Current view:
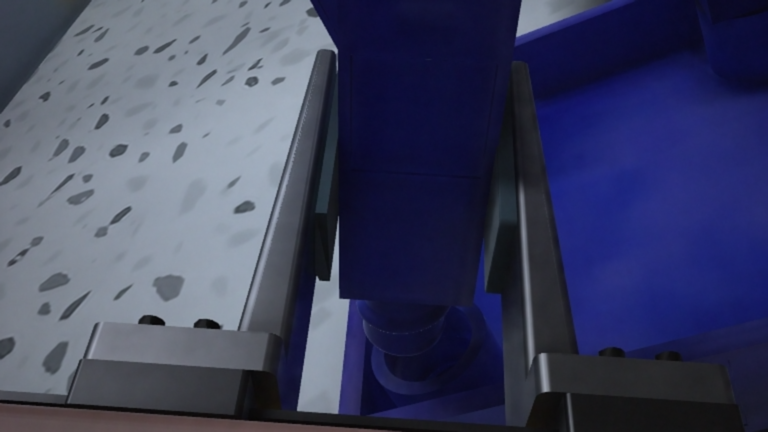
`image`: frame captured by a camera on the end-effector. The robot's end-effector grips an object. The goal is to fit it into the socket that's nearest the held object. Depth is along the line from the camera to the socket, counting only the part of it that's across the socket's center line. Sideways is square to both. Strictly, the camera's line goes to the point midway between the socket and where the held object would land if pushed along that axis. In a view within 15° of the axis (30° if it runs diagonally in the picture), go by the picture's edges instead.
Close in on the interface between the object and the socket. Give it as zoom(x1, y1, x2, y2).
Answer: zoom(240, 12, 660, 432)
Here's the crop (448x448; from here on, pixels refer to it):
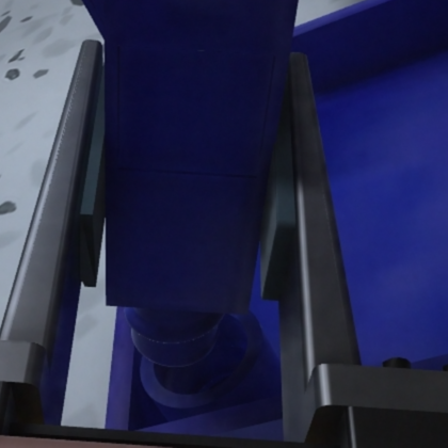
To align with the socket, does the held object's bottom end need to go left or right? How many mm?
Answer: 3.0 mm right
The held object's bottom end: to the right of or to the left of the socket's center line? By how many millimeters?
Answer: 3.0 mm left
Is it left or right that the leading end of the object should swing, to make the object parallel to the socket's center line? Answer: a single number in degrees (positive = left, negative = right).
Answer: -24
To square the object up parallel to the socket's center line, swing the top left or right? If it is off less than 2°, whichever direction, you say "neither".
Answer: left
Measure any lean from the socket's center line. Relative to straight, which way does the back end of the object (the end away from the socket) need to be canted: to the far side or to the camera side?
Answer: Far side
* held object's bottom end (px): [173, 334]
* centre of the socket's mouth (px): [199, 351]
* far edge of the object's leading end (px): [158, 304]
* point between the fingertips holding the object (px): [191, 91]
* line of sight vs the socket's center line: 46°
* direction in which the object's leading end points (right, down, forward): [-0.03, 0.74, 0.67]
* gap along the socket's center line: 8.5 mm
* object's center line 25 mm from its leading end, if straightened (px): [128, 266]
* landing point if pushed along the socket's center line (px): [187, 356]
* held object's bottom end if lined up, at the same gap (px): [185, 330]
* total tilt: 27°
